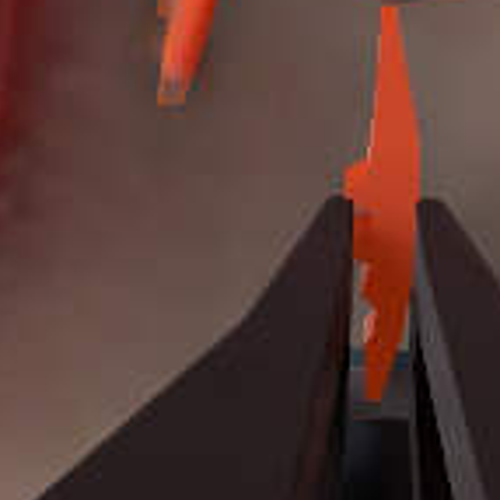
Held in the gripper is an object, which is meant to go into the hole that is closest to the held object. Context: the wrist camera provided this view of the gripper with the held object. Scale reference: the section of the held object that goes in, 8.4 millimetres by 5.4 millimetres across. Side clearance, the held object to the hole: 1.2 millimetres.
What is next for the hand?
Swing the object's back end 9° nearer to the camera, pivoting on its leading end. Shift the object 2.0 mm further from the camera. Then push it straight in.
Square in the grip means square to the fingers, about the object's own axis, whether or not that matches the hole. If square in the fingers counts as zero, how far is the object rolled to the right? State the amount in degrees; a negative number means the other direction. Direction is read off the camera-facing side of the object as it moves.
1
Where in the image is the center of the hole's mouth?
[375, 392]
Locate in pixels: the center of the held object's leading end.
[373, 387]
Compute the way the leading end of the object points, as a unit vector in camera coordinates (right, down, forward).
[-0.06, 0.91, 0.40]
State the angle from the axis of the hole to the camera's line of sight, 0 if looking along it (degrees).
44°
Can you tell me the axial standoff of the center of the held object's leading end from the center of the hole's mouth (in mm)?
3.1 mm
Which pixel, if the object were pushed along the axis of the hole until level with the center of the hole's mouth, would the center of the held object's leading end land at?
[372, 404]
